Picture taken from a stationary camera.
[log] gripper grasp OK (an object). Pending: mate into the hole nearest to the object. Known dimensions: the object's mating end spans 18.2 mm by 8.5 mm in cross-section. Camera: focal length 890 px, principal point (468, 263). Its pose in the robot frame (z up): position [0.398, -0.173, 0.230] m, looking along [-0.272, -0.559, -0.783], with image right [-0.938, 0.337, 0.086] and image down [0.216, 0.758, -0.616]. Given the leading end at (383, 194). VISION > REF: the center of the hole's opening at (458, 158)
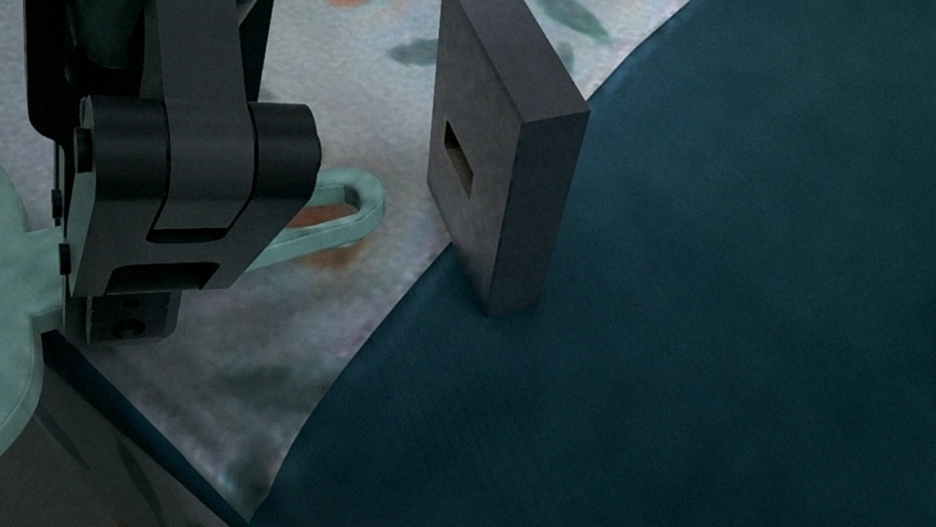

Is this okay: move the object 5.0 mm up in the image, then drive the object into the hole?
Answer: Yes. It's already straight, so go ahead.
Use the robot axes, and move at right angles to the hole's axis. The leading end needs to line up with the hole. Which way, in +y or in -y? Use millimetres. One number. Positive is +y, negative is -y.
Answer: -3.4
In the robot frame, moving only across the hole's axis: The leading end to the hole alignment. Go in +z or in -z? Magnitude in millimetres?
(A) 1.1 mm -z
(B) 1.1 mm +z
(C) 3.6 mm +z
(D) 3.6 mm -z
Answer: C
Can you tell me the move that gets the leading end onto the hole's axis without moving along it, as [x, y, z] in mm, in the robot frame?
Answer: [0.0, -3.4, 3.6]
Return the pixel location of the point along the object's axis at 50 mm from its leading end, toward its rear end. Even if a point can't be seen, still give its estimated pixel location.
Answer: (169, 243)
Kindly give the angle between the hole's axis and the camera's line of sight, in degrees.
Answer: 73°
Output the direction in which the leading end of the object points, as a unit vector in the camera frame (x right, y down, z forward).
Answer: [0.94, -0.24, 0.26]
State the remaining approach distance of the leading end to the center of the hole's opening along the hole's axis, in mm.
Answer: 19.7 mm
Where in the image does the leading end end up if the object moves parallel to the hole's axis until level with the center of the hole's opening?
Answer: (461, 178)
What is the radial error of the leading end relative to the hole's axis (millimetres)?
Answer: 5.0 mm
